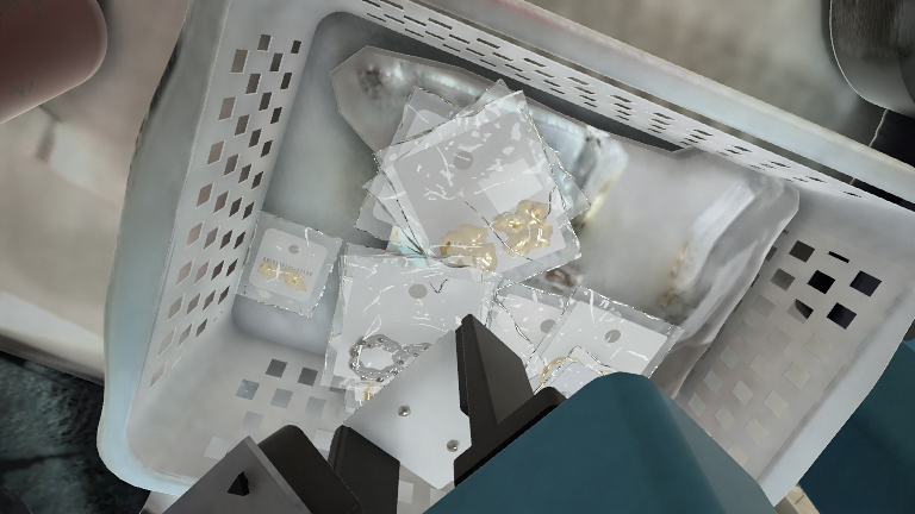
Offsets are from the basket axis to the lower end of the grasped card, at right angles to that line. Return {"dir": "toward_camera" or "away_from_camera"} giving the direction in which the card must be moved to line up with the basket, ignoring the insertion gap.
{"dir": "toward_camera"}
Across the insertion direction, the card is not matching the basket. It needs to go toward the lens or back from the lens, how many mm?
Toward the lens, 9.1 mm.
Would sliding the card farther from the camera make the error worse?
Yes
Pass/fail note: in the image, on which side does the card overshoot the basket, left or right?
Left
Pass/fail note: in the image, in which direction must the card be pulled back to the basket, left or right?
Right
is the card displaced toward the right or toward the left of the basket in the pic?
toward the left
